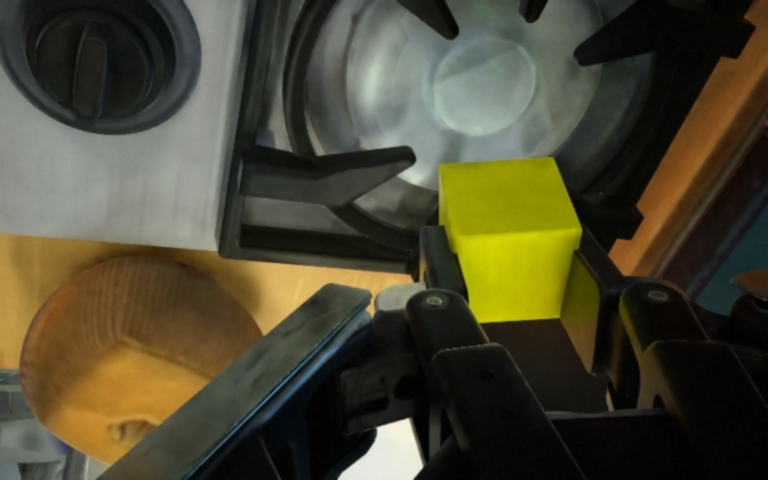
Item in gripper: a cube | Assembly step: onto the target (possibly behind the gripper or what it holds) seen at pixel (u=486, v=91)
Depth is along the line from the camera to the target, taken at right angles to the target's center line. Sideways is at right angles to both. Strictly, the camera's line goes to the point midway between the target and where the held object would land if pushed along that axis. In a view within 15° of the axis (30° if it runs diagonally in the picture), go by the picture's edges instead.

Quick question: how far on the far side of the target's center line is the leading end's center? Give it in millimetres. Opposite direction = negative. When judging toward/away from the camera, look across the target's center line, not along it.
11.6

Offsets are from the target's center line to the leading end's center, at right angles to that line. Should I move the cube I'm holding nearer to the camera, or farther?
I should move it nearer.

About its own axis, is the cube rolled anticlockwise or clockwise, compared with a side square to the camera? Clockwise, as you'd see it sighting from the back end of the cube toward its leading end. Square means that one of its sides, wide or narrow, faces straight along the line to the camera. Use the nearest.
Clockwise

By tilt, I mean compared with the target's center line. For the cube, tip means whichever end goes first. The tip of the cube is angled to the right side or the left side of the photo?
It is angled to the right side.

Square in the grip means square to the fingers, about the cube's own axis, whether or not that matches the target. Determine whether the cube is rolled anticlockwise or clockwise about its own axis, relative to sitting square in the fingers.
Anticlockwise
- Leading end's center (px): (493, 204)
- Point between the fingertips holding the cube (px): (500, 253)
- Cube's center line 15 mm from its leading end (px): (502, 241)
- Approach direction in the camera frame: [-0.19, -0.60, 0.77]
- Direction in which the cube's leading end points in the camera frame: [-0.04, -0.66, 0.75]

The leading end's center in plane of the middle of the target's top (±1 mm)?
No
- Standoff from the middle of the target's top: 30.6 mm
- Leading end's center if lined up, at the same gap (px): (524, 143)
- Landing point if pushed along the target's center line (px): (460, 147)
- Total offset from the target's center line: 18.9 mm
